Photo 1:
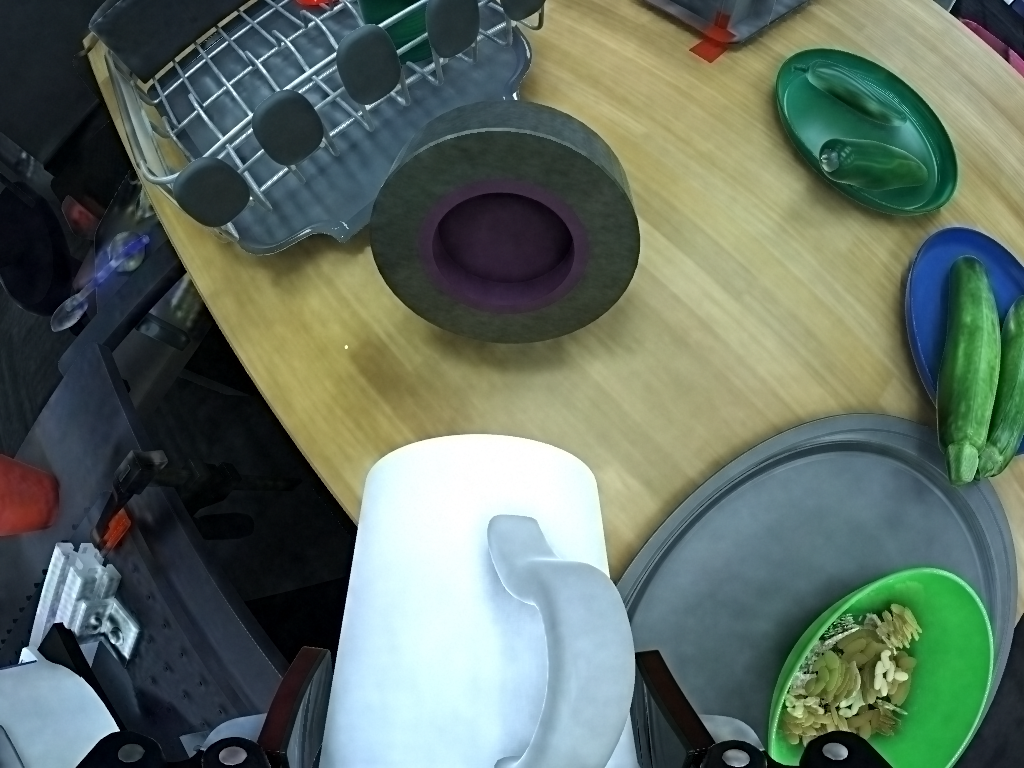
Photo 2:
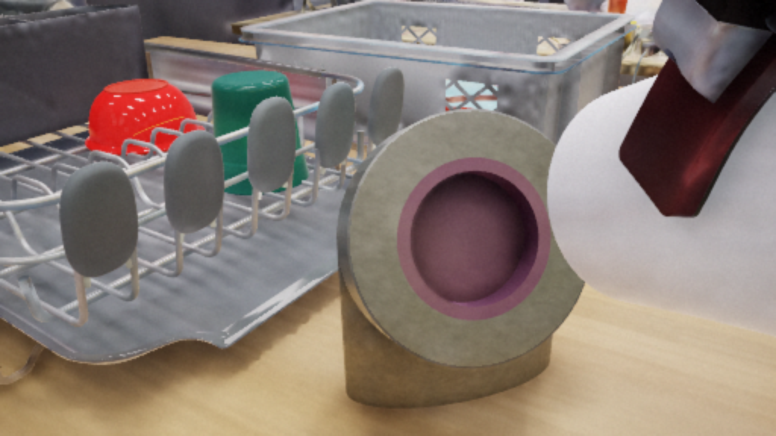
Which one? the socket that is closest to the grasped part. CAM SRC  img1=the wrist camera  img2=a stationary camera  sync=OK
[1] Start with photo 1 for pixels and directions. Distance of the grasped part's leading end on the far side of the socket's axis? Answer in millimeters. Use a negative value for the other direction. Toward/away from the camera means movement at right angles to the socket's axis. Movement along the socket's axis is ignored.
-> -17.4
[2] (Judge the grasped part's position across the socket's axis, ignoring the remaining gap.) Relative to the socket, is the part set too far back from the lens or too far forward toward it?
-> Too far forward toward the lens, 17.4 mm.
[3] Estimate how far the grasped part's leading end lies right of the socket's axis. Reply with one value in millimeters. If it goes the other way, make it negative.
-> 1.8
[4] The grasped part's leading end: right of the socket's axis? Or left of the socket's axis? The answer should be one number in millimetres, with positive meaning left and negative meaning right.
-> -1.8
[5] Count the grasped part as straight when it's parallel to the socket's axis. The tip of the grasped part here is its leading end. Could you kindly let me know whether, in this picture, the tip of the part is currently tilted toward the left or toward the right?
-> The tip is tilted toward the left.
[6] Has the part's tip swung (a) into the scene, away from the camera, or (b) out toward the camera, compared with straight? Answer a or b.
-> a
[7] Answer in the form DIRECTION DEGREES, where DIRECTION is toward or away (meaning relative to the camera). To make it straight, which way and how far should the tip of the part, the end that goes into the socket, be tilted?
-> toward 2
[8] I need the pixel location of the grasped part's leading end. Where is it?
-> [480, 495]
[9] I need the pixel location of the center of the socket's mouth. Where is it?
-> [502, 253]
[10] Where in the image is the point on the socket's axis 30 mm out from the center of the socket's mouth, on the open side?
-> [497, 297]
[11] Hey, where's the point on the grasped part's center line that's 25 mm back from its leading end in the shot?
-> [480, 581]
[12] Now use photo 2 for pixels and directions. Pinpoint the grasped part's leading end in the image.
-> [639, 195]
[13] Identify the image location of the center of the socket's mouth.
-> [476, 238]
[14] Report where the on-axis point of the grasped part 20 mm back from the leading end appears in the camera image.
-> [690, 192]
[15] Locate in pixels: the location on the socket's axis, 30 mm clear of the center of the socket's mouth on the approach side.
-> [500, 241]
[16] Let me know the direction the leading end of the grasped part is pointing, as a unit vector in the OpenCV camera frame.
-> [-0.31, 0.02, 0.95]
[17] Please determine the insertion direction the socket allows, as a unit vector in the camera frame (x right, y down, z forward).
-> [-0.23, 0.00, 0.97]
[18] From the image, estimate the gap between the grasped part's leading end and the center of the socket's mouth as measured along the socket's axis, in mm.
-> 127.3
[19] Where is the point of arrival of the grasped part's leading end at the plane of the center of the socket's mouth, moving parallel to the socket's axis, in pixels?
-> [482, 203]
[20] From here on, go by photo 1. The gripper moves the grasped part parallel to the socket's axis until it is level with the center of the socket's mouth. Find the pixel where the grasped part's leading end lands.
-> [510, 223]
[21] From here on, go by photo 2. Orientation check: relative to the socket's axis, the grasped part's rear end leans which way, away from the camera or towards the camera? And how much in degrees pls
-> 5° away
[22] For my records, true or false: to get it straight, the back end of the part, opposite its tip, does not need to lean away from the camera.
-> True
